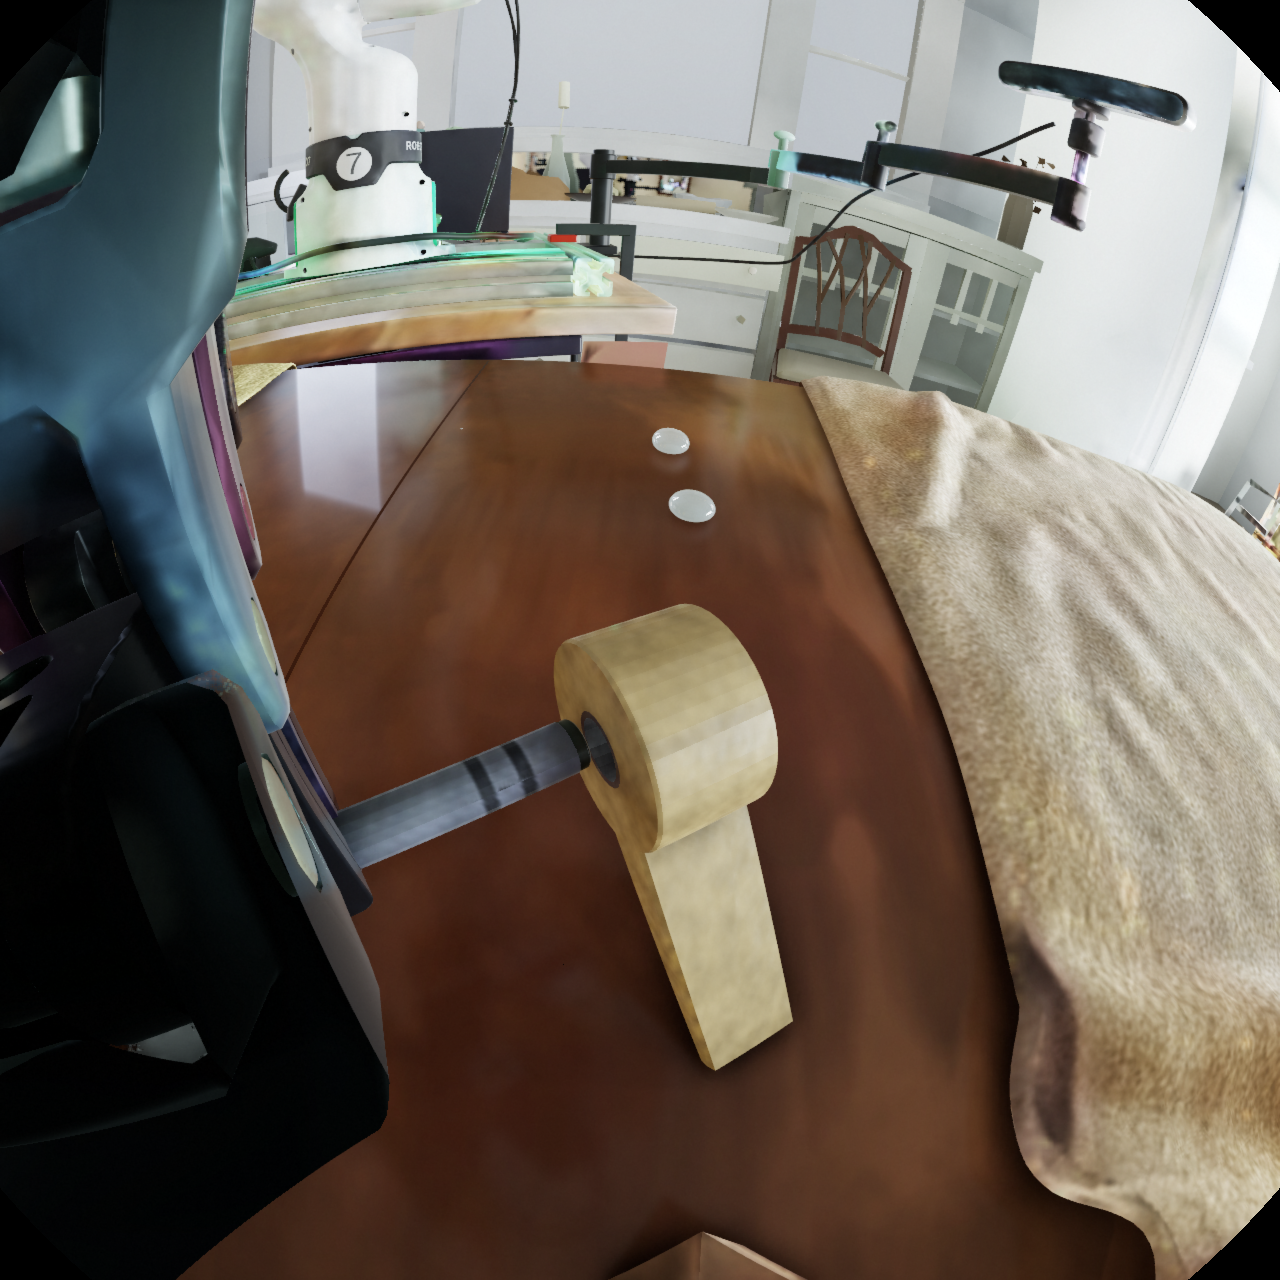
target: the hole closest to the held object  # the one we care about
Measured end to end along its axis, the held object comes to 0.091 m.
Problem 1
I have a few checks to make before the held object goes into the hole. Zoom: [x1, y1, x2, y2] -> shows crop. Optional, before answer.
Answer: [380, 590, 670, 880]
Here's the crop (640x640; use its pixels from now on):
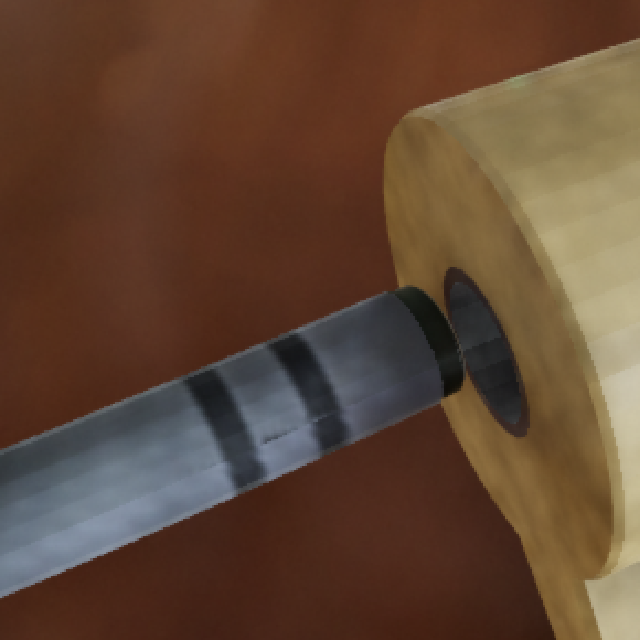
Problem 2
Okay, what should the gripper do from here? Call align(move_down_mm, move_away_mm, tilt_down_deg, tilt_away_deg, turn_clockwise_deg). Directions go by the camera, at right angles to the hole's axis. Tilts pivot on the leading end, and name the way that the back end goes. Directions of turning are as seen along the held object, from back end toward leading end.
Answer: align(2.1, 1.9, -3, 5, 0)
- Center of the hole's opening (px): (484, 353)
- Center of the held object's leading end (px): (438, 335)
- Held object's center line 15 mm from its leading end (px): (225, 429)
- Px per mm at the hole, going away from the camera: 4.3
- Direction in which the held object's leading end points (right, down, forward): [0.81, -0.31, 0.50]
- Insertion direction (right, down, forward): [0.87, -0.29, 0.41]
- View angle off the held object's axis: 70°
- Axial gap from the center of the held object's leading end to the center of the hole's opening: 3.0 mm
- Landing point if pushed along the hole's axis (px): (480, 319)
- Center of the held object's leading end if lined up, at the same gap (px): (443, 369)
